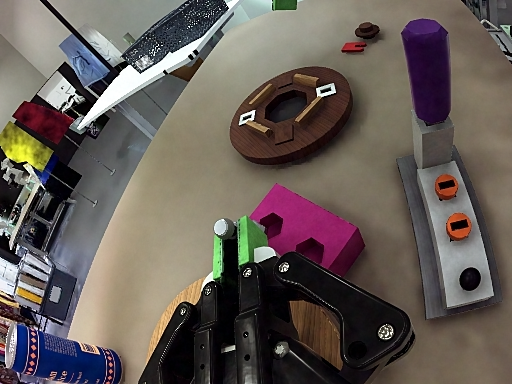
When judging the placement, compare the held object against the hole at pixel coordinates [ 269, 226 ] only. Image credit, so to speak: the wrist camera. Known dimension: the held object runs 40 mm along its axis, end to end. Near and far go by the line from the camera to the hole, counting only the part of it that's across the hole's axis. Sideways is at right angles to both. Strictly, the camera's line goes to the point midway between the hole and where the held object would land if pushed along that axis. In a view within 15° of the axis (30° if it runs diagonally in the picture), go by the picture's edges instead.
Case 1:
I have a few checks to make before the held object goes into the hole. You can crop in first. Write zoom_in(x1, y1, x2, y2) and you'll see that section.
zoom_in(180, 180, 300, 300)
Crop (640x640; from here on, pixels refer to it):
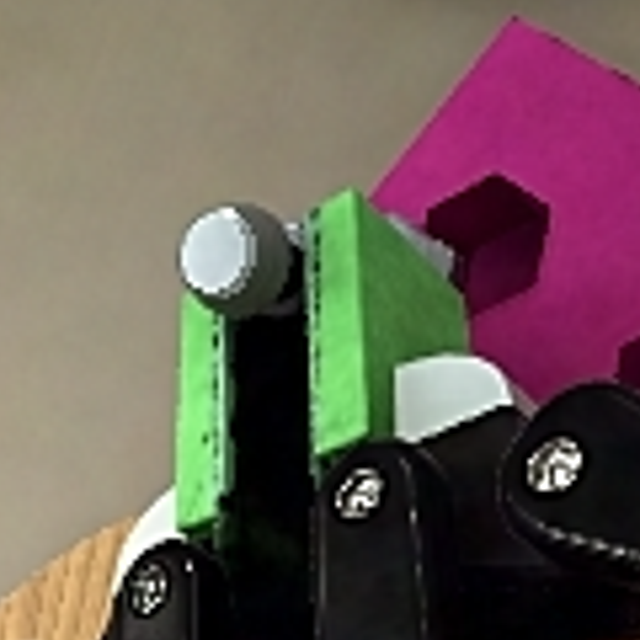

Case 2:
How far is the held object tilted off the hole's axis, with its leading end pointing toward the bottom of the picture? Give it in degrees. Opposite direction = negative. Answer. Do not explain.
-10

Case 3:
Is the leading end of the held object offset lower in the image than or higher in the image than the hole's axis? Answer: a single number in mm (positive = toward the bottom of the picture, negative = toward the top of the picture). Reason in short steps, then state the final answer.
Leading end at [398, 302], hole at [479, 245]
Gap along the axis ≈ 16.4 mm
Pushed straight in, it lands at [458, 348]
Its miss has a component of 92.4 px toward the bottom of the picture
Scale that way ≈ 7.29 px/mm
Offset = 92.4 / 7.29 = 12.7 mm
Final answer: +12.7

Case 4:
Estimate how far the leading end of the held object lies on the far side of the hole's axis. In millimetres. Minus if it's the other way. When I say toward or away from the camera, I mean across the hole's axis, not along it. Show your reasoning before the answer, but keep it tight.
Leading end at [398, 302], hole at [479, 245]
Gap along the axis ≈ 16.4 mm
Pushed straight in, it lands at [458, 348]
Its miss has a component of 49.7 px nearer to the camera
Scale that way ≈ 5.86 px/mm
Offset = 49.7 / 5.86 = 8.5 mm
Final answer: -8.5

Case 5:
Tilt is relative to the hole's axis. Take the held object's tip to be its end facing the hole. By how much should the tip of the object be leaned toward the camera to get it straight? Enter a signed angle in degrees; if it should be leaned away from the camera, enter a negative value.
12°

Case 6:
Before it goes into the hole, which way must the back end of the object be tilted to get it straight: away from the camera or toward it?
The back end must be tilted 12° away from the camera.
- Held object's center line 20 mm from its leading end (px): [316, 281]
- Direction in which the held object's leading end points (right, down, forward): [0.46, 0.27, 0.85]
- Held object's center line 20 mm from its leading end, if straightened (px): [312, 236]
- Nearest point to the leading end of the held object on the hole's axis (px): [423, 194]
